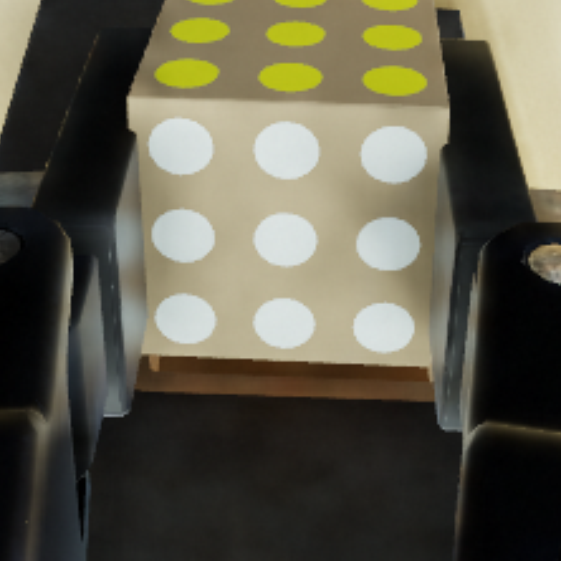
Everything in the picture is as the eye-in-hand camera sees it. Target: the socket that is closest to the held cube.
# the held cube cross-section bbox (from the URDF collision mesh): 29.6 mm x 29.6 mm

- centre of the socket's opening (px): [305, 261]
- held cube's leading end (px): [291, 275]
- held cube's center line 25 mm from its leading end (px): [294, 74]
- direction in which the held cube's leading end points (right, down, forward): [-0.02, 0.92, 0.40]
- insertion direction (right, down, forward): [-0.07, 0.83, 0.56]
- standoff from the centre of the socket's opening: 6.2 mm
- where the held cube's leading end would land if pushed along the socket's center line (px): [287, 313]
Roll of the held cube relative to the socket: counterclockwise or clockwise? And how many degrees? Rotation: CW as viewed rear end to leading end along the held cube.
clockwise, 4 deg
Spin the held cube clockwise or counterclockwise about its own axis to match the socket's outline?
counterclockwise
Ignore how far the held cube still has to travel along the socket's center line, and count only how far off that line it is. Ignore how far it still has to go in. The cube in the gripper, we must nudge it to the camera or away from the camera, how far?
Away from the camera, 8.5 mm.
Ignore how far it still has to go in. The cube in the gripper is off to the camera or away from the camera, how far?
To the camera, 8.5 mm.
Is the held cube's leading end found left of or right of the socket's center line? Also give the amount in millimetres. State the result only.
left, 1.4 mm
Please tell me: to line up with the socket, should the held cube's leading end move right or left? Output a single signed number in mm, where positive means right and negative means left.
1.4
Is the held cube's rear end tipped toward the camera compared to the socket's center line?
no
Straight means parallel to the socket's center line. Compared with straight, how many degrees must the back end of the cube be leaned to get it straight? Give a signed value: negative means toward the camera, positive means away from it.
-10°
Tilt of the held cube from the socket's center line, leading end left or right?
right
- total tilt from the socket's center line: 11 deg
